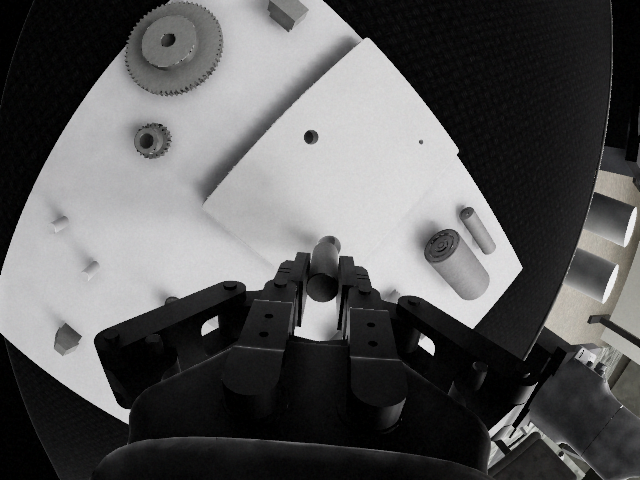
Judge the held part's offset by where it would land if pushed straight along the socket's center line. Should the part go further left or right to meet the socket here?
right
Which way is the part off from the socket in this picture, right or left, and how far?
Left, 5.0 mm
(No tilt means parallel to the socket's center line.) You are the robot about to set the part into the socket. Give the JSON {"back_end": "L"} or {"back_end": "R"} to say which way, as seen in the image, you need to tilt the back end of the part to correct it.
{"back_end": "R"}
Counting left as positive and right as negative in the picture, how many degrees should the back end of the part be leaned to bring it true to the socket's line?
-16°
